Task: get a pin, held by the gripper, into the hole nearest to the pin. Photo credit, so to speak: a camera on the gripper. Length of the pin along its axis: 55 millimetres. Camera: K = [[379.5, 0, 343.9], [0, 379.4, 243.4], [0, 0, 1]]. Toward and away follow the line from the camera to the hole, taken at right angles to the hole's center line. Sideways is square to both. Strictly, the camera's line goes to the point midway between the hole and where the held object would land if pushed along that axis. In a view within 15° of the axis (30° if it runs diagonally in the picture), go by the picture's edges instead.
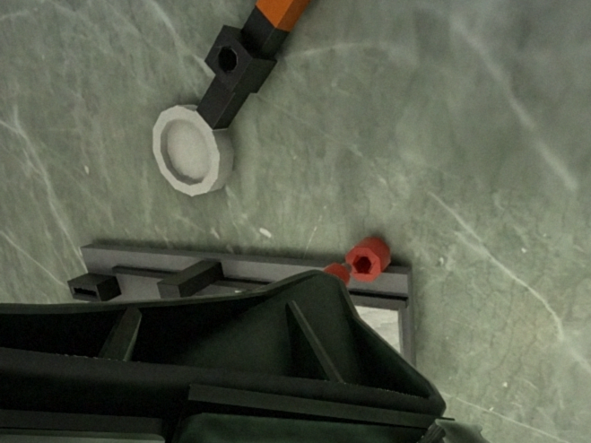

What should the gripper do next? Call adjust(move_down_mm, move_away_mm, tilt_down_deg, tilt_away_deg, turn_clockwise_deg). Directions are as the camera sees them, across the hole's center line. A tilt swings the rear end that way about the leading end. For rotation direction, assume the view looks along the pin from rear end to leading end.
adjust(3.9, -3.4, 1, 4, 0)
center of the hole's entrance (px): [362, 264]
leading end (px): [348, 266]
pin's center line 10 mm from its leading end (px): [340, 273]
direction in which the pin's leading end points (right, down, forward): [0.39, -0.26, 0.88]
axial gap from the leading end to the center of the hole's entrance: 5.3 mm
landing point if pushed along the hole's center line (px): [352, 262]
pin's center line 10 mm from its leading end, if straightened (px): [339, 275]
